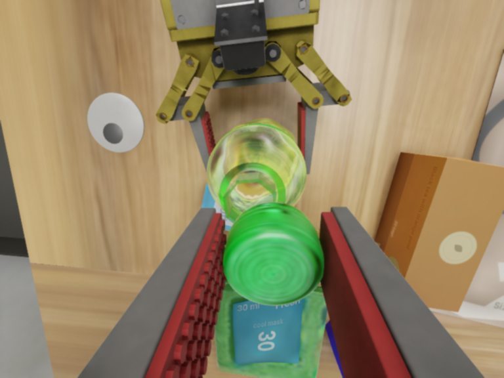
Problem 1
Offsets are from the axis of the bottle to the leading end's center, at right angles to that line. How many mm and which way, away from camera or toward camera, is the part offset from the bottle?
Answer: 2 mm away from the camera.

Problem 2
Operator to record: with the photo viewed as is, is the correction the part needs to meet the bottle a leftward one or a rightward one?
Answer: Leftward

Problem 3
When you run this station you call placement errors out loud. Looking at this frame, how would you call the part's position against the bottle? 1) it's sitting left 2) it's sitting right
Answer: 2

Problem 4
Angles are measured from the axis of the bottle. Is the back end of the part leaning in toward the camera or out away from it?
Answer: away

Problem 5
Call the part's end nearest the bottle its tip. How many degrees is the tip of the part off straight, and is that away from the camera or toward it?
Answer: 10.4°, toward the camera

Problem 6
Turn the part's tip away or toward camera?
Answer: away
